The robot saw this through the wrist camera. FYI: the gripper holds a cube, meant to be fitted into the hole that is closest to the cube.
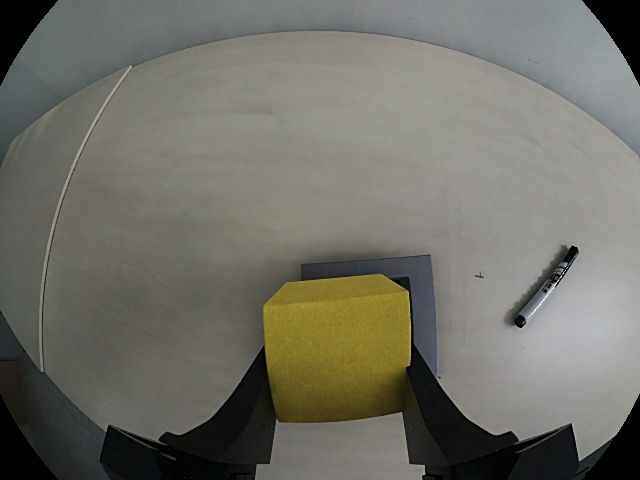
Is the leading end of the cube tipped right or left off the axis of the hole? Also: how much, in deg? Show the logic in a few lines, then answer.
Leading end at (337, 324)
50 mm back along its center line: (339, 360)
If it were straight, that would be at (337, 336)
The difference has a component of 2.3 px right
At about 2.27 px/mm, that's 2.3 / 2.27 = 1.0 mm
Its back end leans asin(1.0 / 50) = 1° that way, so its leading end points left
=> Left, 1 degree
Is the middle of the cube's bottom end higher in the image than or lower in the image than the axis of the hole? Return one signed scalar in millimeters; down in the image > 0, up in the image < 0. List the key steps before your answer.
Leading end at (337, 324), hole at (369, 323)
Gap along the axis ≈ 23.6 mm
Pushed straight in, it lands at (337, 321)
Its miss has a component of 3.7 px up in the image
Scale that way ≈ 1.33 px/mm
Offset = 3.7 / 1.33 = 2.8 mm
=> -2.8
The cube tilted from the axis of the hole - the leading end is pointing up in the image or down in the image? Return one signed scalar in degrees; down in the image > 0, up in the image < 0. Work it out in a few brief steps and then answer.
Leading end at (337, 324)
50 mm back along its center line: (339, 360)
If it were straight, that would be at (337, 336)
The difference has a component of 24.4 px down in the image
At about 2.15 px/mm, that's 24.4 / 2.15 = 11.3 mm
Its back end leans asin(11.3 / 50) = 13° that way, so its leading end points up in the image
=> -13
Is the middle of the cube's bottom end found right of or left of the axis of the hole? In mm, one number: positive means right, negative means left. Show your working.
Leading end at (337, 324), hole at (369, 323)
Gap along the axis ≈ 23.6 mm
Pushed straight in, it lands at (337, 321)
Its miss has a component of 32.9 px left
Scale that way ≈ 1.36 px/mm
Offset = 32.9 / 1.36 = 24.2 mm
=> -24.2
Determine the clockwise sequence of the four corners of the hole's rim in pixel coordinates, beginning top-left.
(322, 283), (409, 276), (414, 360), (326, 369)
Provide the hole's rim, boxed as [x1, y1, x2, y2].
[322, 276, 414, 369]
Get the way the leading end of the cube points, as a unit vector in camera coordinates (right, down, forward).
[0.04, 0.01, 1.00]
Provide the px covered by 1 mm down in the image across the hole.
1.3
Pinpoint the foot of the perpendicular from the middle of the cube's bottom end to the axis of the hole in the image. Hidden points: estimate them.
(374, 327)
